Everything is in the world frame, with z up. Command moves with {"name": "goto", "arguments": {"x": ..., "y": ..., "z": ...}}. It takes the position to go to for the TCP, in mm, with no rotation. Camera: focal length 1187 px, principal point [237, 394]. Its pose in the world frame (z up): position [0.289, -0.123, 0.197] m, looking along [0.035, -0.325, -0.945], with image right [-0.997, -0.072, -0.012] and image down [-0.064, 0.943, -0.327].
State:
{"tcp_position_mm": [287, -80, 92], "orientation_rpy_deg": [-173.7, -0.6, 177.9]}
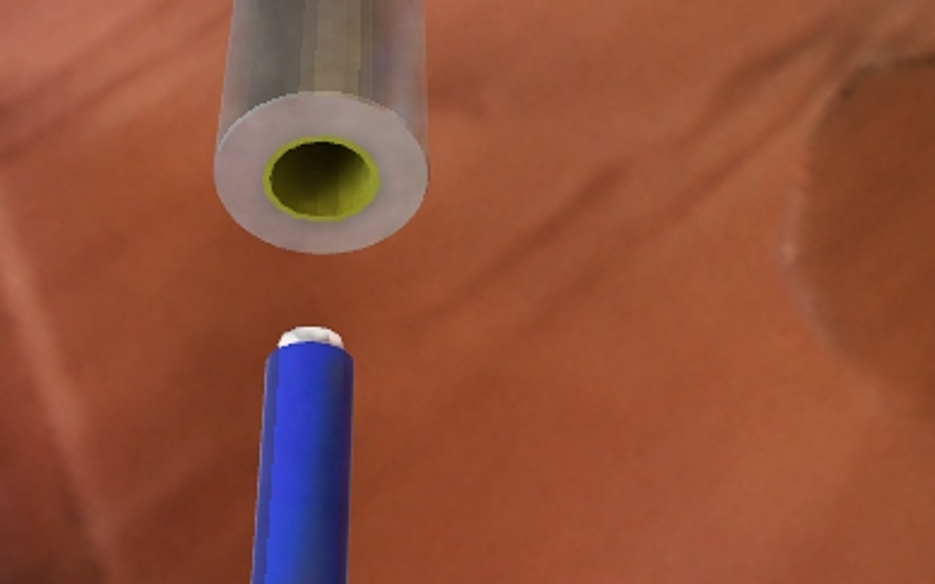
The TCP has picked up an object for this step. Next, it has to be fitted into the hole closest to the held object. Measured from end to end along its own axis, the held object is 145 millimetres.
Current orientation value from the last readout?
[-173.7, -0.6, 177.9]
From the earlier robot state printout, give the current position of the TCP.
[287, -80, 92]
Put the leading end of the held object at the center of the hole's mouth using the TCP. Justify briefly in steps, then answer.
Now at [287, -80, 92]
Move by [0, -29, -17]
x: 287 + 0 = 287
y: -80 - 29 = -109
z: 92 - 17 = 75
So: {"name": "goto", "arguments": {"x": 287, "y": -109, "z": 75}}
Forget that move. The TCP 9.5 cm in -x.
{"name": "goto", "arguments": {"x": 192, "y": -80, "z": 92}}
